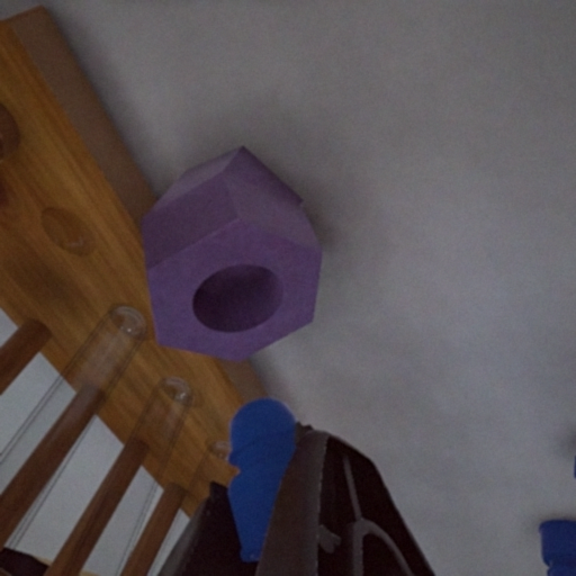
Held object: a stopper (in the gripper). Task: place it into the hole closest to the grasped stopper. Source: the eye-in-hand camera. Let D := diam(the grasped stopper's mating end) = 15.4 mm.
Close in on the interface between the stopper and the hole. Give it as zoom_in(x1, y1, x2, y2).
zoom_in(100, 250, 400, 550)
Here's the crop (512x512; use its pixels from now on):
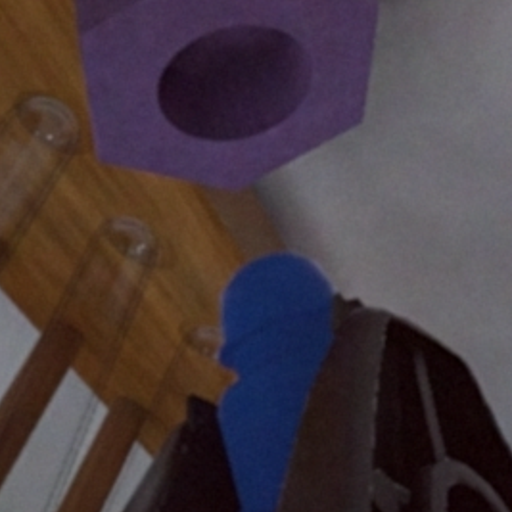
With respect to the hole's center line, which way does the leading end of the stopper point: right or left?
left
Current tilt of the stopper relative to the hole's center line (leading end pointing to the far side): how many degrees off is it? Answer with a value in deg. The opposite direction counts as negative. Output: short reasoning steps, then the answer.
Leading end at (265, 269)
10 mm back along its center line: (300, 373)
If it were straight, that would be at (290, 366)
The difference has a component of 11.5 px to the far side
At about 5.54 px/mm, that's 11.5 / 5.54 = 2.1 mm
Its back end leans asin(2.1 / 10) = 12° that way, so its leading end points to the near side
Answer: -12
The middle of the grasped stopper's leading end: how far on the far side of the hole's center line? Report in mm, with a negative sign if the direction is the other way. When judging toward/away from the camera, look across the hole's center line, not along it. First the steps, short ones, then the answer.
Leading end at (265, 269), hole at (236, 86)
Gap along the axis ≈ 24.4 mm
Pushed straight in, it lands at (219, 91)
Its miss has a component of 0.7 px to the far side
Scale that way ≈ 6.28 px/mm
Offset = 0.7 / 6.28 = 0.1 mm
Answer: 0.1
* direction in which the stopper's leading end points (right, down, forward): [-0.33, -0.78, 0.54]
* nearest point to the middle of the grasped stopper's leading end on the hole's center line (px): (286, 262)
